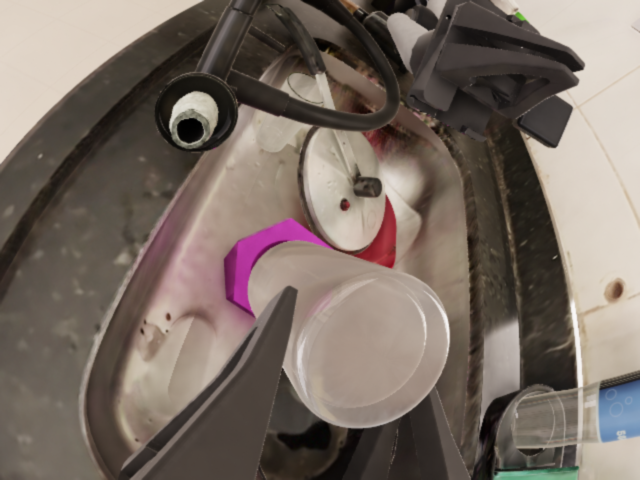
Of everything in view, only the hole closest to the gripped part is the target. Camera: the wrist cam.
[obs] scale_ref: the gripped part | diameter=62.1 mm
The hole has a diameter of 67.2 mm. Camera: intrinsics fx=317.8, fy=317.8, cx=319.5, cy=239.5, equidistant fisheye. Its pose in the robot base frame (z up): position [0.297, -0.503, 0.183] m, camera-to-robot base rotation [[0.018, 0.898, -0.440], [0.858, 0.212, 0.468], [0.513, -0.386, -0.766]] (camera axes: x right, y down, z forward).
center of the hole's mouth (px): [285, 275]
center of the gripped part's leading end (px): [297, 289]
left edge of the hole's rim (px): [250, 277]
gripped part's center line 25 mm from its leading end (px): [305, 298]
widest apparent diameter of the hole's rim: 71 px
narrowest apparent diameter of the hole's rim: 69 px
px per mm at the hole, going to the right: 1.0
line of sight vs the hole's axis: 13°
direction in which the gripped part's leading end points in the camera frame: [-0.25, -0.05, 0.97]

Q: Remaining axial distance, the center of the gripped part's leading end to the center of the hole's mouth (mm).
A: Unclear from nearly end-on: probably 85 to 116 mm. A side view would settle it.
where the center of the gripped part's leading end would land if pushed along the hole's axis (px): [278, 267]

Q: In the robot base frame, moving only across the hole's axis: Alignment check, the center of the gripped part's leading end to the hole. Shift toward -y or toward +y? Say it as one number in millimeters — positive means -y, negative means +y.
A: -8.7

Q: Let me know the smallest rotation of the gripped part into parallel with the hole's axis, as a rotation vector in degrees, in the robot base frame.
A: [0, 0, 0]

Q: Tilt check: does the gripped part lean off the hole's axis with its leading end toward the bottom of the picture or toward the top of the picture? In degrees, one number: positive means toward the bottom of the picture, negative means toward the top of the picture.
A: 0

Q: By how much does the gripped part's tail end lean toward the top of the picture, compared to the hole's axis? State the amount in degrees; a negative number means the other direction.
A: 0

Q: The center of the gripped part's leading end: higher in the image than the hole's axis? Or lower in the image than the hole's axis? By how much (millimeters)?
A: 8.5 mm higher

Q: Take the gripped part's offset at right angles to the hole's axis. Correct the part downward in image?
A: Yes

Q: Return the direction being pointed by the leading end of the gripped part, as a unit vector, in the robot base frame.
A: [-0.48, 0.22, -0.85]

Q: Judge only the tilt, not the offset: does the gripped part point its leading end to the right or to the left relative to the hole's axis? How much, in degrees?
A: 0°

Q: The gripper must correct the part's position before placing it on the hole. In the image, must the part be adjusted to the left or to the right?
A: To the right

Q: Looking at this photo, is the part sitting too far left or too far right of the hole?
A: It's sitting too far left.
